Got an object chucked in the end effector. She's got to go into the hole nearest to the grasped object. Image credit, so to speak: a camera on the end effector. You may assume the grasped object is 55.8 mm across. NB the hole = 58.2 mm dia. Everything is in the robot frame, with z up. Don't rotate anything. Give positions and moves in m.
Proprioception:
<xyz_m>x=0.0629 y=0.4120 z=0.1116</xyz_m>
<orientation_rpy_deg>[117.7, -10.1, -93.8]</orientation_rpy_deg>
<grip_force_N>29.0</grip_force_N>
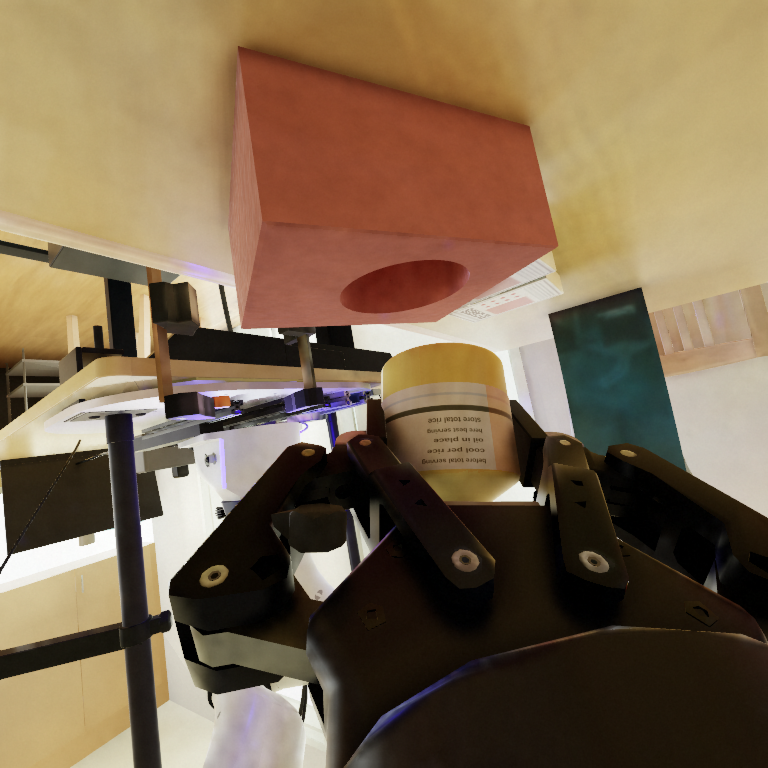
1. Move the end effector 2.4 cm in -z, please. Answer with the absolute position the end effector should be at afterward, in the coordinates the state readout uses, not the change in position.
x=0.0629 y=0.4120 z=0.0876
